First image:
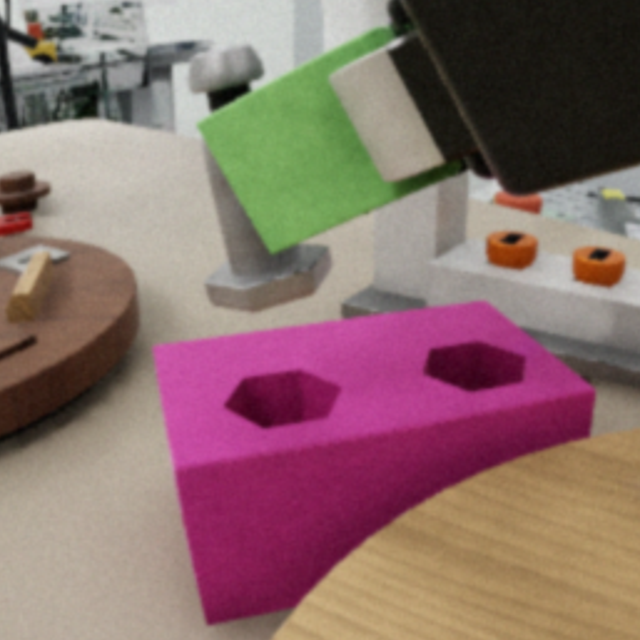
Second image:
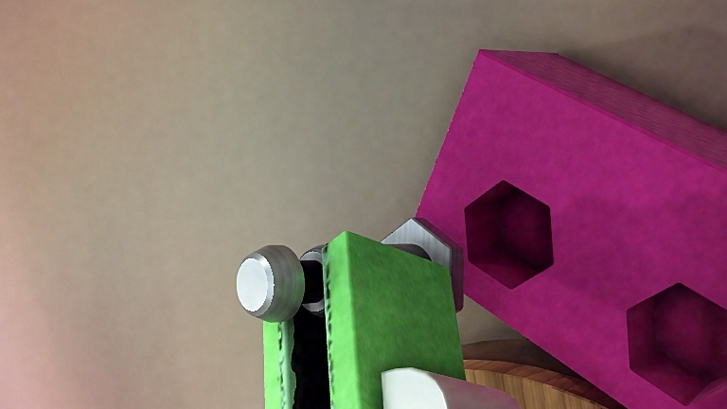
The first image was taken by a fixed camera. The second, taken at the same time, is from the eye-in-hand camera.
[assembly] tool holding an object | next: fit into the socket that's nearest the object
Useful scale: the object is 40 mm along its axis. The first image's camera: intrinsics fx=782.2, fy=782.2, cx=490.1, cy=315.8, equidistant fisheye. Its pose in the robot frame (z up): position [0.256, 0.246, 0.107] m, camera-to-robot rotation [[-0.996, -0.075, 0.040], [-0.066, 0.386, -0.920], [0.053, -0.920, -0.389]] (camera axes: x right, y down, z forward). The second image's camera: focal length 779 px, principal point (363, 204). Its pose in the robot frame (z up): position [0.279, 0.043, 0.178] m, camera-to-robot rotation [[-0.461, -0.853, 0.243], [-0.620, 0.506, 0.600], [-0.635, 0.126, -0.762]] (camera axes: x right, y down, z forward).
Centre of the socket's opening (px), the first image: (283, 397)
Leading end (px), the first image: (273, 289)
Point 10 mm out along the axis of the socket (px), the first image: (279, 348)
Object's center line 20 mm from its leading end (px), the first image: (245, 173)
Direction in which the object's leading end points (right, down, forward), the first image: [0.14, 0.91, 0.39]
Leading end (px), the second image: (427, 275)
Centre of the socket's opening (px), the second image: (507, 235)
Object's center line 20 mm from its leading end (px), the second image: (349, 279)
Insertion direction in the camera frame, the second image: [0.63, -0.13, 0.76]
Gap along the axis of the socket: 23.4 mm
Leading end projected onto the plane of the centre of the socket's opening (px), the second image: (491, 253)
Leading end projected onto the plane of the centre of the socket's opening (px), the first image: (281, 412)
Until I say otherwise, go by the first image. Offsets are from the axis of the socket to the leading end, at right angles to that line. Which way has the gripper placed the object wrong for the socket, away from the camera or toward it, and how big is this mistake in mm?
Toward the camera, 5.7 mm.
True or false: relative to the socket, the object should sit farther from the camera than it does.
True
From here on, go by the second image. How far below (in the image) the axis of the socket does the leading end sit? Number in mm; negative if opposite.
2.6
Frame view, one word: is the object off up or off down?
down
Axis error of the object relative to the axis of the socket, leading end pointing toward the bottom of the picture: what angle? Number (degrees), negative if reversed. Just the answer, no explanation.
10
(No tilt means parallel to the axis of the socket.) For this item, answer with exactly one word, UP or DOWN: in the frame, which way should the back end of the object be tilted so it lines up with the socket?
DOWN
